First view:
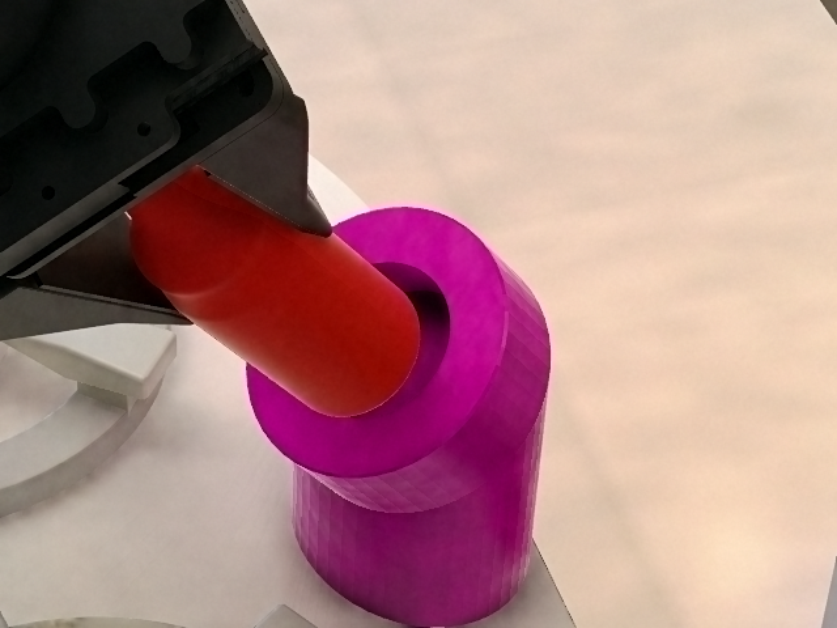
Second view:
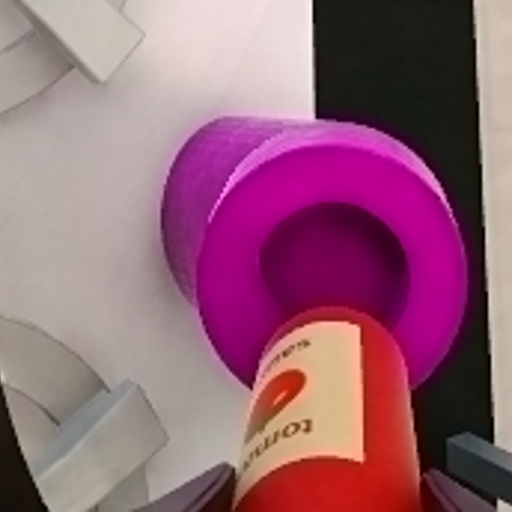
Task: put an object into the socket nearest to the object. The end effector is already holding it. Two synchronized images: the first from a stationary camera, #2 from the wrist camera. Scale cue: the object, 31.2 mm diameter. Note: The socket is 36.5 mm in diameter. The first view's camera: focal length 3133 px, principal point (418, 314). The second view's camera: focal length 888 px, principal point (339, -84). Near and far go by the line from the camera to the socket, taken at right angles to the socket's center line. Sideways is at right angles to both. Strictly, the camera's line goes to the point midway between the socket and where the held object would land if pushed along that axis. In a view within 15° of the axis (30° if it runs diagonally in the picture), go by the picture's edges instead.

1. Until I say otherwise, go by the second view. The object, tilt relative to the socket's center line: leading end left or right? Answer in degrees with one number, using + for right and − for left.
1
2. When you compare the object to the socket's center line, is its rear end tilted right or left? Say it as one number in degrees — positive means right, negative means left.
-1
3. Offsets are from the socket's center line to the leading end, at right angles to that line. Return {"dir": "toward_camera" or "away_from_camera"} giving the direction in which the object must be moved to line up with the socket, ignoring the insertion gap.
{"dir": "toward_camera"}
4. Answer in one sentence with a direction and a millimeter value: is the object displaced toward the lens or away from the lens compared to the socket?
It is displaced 12.5 mm away from the lens.
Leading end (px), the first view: (356, 349)
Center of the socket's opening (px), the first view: (373, 339)
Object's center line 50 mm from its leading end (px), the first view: (240, 258)
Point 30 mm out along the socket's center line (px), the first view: (310, 286)
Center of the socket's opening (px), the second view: (331, 280)
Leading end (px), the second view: (332, 377)
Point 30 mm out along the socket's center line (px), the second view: (330, 341)
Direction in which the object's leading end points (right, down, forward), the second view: [0.01, 0.01, 1.00]
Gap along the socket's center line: 19.3 mm
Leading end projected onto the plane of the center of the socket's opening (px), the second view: (333, 335)
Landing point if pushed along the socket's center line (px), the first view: (396, 382)
